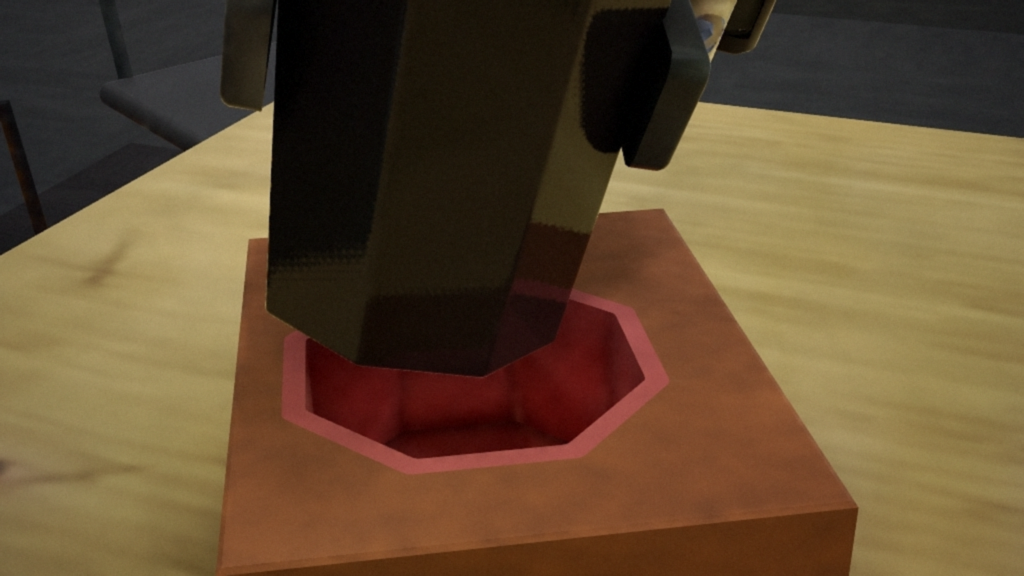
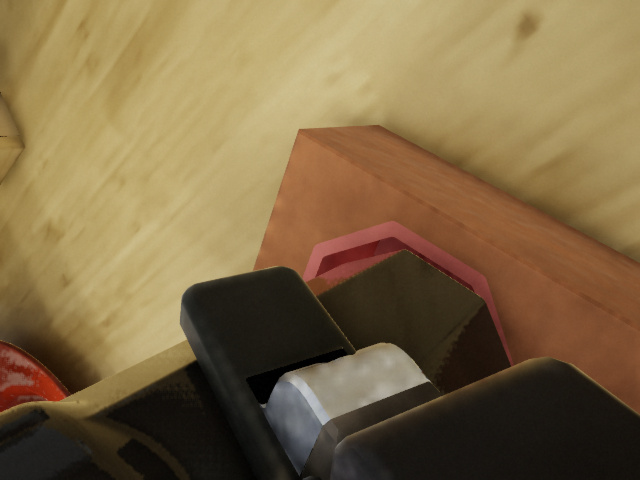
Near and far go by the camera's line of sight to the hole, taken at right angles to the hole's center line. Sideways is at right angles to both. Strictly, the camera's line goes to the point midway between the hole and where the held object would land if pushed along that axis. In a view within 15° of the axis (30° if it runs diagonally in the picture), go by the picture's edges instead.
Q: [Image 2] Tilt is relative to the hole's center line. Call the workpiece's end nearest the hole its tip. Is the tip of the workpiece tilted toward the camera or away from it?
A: toward

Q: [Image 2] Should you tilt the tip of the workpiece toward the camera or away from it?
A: away

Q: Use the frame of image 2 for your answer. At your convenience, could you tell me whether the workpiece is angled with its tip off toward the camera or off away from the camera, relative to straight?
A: Toward

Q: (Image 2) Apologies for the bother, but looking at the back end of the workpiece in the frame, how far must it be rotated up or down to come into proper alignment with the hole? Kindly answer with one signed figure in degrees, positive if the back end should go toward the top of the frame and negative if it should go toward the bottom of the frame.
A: +5°

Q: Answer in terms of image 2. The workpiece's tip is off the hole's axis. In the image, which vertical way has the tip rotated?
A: Up

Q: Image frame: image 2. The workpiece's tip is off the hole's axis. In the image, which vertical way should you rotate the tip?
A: Down

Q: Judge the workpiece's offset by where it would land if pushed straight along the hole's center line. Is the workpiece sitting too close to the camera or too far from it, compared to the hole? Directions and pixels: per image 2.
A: Too close

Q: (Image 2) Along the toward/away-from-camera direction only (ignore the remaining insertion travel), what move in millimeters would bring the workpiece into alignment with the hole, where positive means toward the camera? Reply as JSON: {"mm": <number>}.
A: {"mm": -12.3}

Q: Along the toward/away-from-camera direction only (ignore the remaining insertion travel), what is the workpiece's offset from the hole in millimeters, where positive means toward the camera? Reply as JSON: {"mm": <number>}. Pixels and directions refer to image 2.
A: {"mm": 12.3}
